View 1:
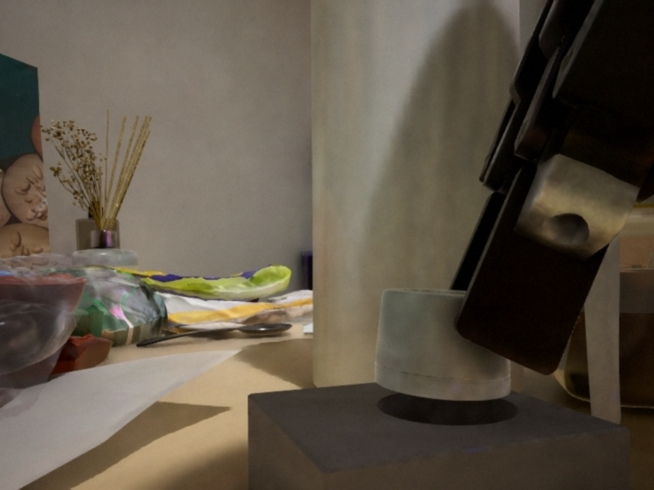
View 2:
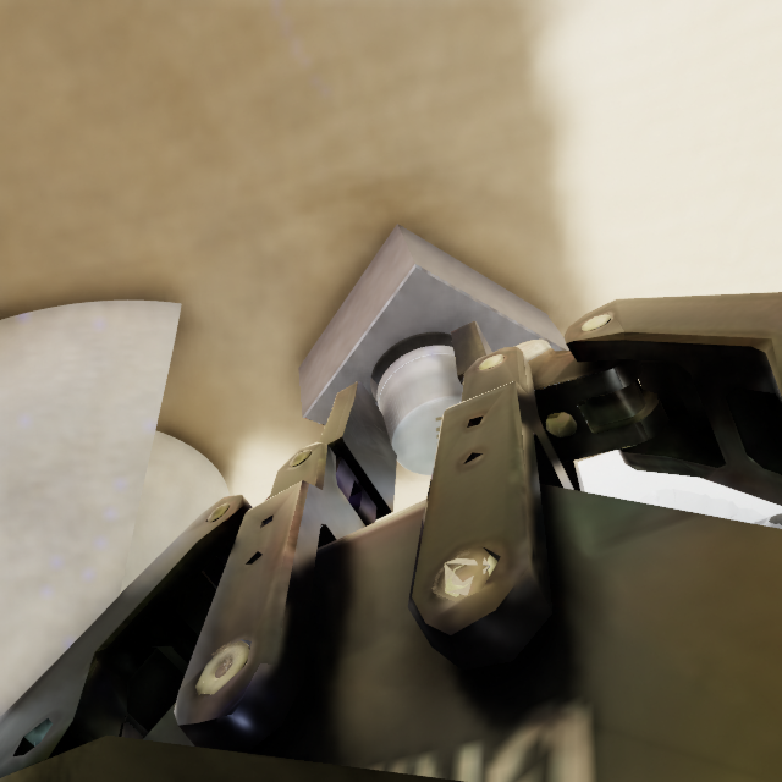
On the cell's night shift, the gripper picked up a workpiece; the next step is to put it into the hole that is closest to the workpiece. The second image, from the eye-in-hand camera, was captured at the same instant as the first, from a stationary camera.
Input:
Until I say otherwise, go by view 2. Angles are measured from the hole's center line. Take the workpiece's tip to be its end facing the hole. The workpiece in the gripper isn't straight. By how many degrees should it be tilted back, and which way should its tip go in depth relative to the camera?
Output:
3°, tip toward the camera
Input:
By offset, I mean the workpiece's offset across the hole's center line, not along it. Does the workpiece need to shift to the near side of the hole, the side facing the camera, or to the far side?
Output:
near
